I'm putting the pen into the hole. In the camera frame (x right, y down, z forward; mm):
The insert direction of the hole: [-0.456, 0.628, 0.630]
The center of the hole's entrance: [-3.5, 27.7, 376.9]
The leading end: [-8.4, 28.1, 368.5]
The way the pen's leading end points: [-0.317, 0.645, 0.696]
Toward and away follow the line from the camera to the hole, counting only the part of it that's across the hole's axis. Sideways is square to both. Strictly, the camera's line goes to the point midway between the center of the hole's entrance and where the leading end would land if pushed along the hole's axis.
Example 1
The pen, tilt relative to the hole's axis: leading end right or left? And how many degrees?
right, 6.8°

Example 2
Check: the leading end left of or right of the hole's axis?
left

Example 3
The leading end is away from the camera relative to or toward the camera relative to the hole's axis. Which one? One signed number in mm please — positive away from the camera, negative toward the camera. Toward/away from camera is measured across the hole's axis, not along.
-9

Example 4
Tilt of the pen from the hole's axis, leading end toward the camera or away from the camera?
away
